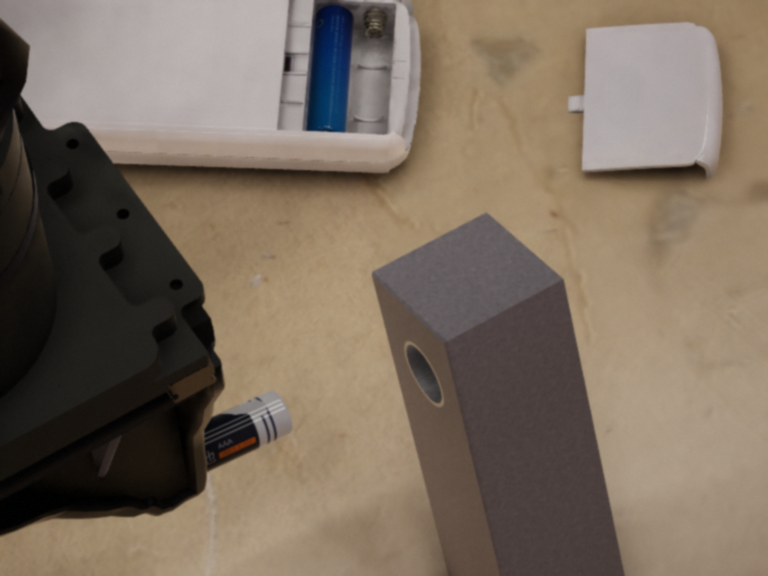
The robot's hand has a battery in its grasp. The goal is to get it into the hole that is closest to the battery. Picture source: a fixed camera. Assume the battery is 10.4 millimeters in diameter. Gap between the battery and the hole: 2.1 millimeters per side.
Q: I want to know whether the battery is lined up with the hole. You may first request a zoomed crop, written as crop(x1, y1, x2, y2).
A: crop(150, 206, 520, 576)
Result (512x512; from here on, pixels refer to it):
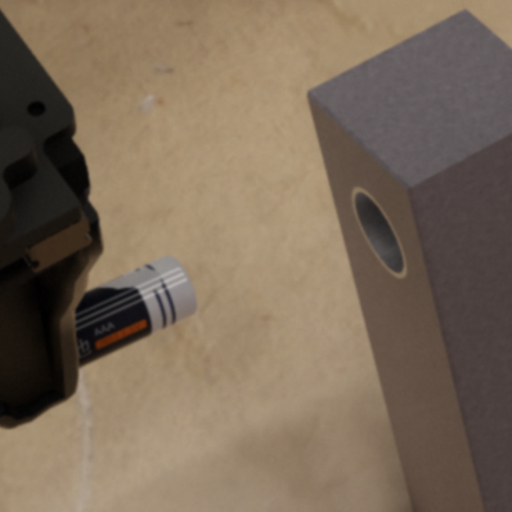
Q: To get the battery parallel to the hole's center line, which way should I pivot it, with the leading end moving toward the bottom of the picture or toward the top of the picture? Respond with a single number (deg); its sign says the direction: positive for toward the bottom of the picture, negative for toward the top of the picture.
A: -3
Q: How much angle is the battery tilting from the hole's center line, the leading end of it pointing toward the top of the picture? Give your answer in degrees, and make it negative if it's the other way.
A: -3
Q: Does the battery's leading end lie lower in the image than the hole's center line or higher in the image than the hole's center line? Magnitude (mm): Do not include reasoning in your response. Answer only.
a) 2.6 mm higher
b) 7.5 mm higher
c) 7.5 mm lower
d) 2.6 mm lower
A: b
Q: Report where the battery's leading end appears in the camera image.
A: (183, 283)
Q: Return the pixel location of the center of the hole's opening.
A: (379, 232)
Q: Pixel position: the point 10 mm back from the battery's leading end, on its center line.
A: (128, 309)
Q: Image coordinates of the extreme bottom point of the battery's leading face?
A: (197, 313)
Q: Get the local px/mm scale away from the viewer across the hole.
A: 1.8
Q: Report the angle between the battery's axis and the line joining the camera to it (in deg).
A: 72
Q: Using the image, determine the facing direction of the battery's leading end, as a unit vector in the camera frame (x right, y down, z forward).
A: [0.85, -0.38, 0.35]
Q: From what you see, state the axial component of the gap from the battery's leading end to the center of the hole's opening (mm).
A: 32.4
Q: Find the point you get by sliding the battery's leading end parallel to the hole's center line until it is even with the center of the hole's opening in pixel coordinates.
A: (357, 191)
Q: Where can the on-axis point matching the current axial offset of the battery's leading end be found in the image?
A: (205, 325)
